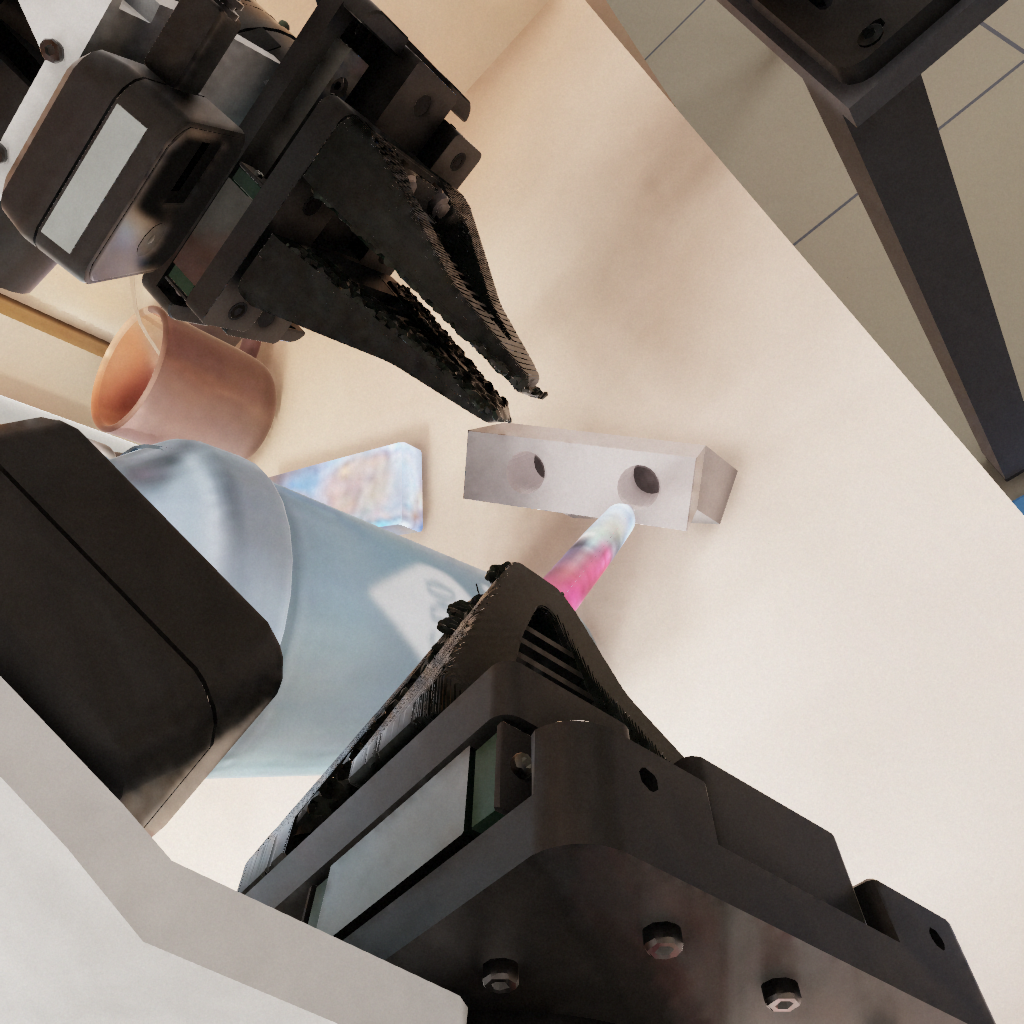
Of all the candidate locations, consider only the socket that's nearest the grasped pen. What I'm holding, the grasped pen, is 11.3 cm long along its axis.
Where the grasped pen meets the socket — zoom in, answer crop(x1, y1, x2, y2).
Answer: crop(560, 420, 690, 550)
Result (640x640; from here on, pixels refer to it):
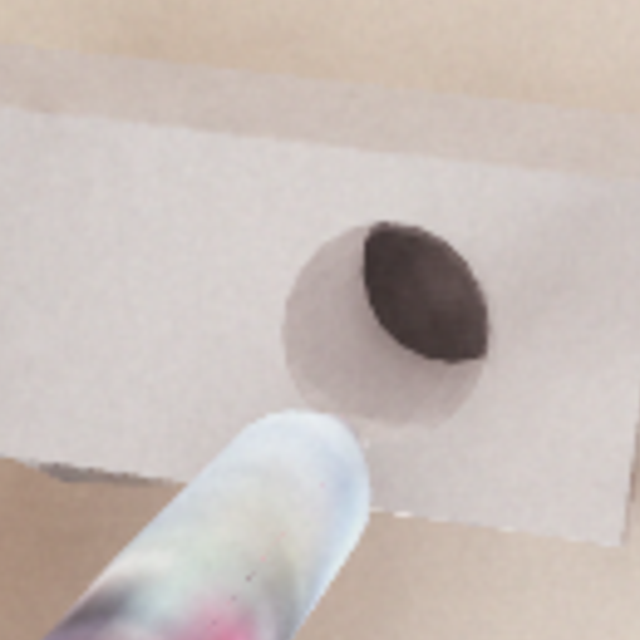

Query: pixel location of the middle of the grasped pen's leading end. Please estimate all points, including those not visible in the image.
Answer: (333, 445)

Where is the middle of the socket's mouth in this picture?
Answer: (385, 332)

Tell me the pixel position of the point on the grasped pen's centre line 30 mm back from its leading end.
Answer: (224, 579)

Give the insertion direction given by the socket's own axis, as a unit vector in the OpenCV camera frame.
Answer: [0.30, -0.18, 0.94]

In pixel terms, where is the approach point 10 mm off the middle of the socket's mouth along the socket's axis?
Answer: (362, 354)

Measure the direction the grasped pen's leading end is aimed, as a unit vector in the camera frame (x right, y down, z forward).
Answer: [0.36, -0.28, 0.89]

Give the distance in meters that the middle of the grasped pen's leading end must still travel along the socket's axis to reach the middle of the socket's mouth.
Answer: Hard to tell when looking along the axis: roughly 0.0000 to 0.0180 m. A side view would help.

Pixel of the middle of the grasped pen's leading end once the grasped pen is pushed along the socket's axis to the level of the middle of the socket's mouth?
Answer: (342, 435)

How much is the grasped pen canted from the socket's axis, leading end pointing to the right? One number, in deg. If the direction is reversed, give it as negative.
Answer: 3

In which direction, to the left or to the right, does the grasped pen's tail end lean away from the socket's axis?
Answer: left

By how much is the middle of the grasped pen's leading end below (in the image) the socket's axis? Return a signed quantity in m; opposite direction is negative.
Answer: 0.0074

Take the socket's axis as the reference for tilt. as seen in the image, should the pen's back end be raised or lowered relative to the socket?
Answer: it should be raised.
